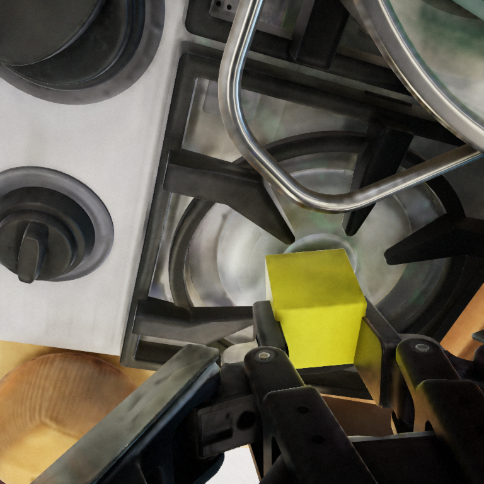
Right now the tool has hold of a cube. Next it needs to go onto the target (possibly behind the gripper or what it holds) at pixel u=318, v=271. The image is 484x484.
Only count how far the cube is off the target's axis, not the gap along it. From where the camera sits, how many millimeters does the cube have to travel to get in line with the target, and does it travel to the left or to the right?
6.7 mm, to the right

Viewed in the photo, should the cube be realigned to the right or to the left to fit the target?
Right

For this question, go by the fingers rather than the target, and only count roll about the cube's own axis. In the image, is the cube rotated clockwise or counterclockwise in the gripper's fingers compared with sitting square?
counterclockwise

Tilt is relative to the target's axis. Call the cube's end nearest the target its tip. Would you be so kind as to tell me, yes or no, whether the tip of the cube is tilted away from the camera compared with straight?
No

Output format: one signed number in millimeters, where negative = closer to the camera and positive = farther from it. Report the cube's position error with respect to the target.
-2.1

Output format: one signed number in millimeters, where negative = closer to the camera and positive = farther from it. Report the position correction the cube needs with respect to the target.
2.1

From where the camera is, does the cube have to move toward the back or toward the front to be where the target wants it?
back
